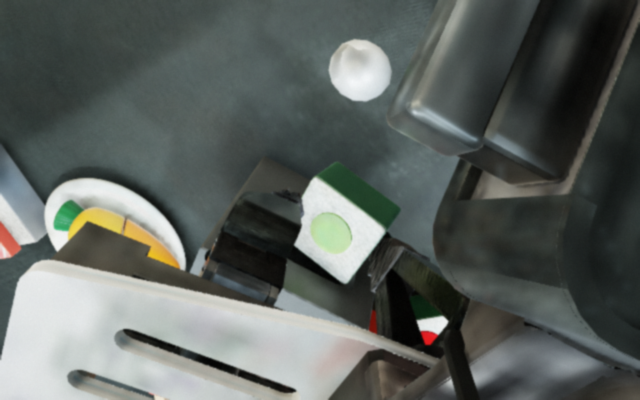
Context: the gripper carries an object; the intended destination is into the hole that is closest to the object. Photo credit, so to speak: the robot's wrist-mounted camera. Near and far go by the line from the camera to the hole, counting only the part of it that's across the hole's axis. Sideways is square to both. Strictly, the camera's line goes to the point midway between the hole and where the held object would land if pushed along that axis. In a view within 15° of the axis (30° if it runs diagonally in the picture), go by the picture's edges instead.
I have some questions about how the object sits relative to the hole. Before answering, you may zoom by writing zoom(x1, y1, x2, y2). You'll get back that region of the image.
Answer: zoom(230, 170, 390, 330)
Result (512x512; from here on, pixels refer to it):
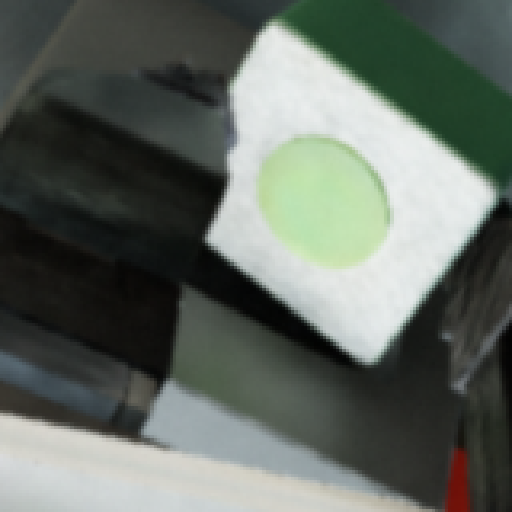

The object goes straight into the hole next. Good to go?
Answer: Not yet. Twist the object 16.0 degrees counterclockwise, as seen from its back end. Then slide it straight in.

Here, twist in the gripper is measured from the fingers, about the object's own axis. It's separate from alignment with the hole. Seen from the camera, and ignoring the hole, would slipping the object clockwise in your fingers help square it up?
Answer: No

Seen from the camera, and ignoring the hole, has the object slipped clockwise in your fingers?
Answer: Yes

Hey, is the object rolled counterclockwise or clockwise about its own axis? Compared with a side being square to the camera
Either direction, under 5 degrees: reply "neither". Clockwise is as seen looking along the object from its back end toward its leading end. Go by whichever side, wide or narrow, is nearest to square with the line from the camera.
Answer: clockwise
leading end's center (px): (295, 254)
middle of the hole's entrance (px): (284, 269)
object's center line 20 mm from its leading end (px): (357, 160)
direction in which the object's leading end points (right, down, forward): [-0.43, 0.72, 0.55]
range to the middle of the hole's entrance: 21.9 cm

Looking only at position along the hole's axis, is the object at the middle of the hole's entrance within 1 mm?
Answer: no
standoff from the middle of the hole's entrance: 3.6 mm
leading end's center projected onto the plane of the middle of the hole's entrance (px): (285, 269)
